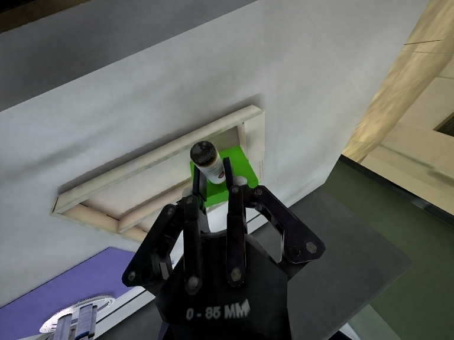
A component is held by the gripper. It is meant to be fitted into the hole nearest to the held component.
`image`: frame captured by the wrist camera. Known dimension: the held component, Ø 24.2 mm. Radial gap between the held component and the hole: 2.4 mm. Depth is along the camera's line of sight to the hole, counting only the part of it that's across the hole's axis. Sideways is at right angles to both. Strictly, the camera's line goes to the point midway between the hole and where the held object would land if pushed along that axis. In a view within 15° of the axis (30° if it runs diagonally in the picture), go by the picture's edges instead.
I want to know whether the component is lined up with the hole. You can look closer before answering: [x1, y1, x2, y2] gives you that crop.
[170, 110, 280, 220]
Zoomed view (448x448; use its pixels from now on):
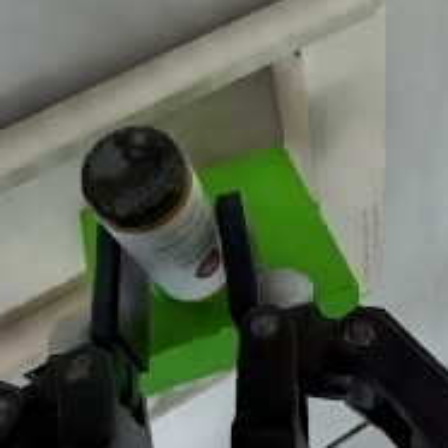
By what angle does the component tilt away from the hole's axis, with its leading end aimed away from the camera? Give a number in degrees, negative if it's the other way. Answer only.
16
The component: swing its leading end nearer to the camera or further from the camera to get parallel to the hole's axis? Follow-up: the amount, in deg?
16° nearer
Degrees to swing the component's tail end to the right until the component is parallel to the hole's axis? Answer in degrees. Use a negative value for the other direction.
5
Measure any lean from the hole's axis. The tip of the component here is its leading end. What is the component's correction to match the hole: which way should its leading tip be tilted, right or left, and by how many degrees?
Left, 5 degrees
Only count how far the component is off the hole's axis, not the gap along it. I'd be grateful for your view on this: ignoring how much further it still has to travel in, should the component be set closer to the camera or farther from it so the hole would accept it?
farther
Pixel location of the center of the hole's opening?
(188, 269)
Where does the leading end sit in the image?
(201, 276)
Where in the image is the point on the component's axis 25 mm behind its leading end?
(182, 247)
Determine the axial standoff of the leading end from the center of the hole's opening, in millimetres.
7.4
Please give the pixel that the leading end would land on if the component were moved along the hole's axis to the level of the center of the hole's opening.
(206, 288)
